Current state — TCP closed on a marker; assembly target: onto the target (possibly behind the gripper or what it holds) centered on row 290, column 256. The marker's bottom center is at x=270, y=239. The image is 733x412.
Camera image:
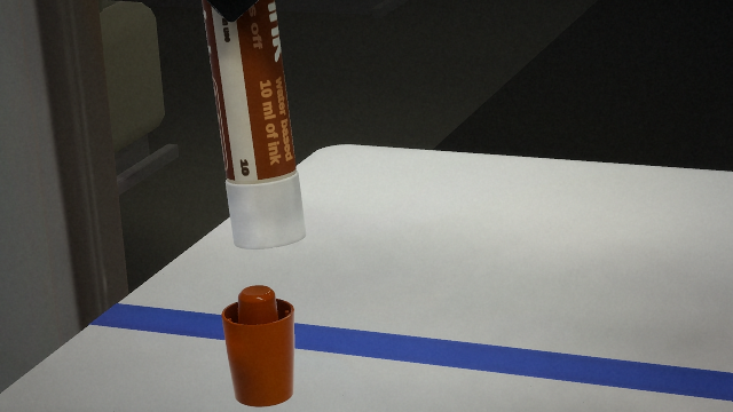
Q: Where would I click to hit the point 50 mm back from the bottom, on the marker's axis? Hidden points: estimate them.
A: x=243, y=38
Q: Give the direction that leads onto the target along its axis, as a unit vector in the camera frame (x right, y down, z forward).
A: [0.05, 0.94, 0.33]
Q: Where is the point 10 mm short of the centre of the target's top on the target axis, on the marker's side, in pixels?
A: x=253, y=252
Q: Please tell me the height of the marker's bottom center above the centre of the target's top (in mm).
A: 11.5 mm
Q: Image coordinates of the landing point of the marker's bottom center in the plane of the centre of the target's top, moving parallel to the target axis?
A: x=273, y=283
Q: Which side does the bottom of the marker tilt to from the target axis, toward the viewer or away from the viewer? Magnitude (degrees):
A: toward, 6°
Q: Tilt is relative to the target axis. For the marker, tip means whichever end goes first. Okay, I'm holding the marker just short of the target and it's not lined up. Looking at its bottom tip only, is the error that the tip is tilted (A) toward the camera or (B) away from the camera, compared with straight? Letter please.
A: A
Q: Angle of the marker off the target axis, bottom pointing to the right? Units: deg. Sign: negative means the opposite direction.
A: +3
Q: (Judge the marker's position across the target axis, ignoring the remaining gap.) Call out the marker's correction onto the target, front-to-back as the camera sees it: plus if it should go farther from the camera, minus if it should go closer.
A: -3.9 mm
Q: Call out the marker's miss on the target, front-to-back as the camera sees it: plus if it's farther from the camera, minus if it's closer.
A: +3.9 mm
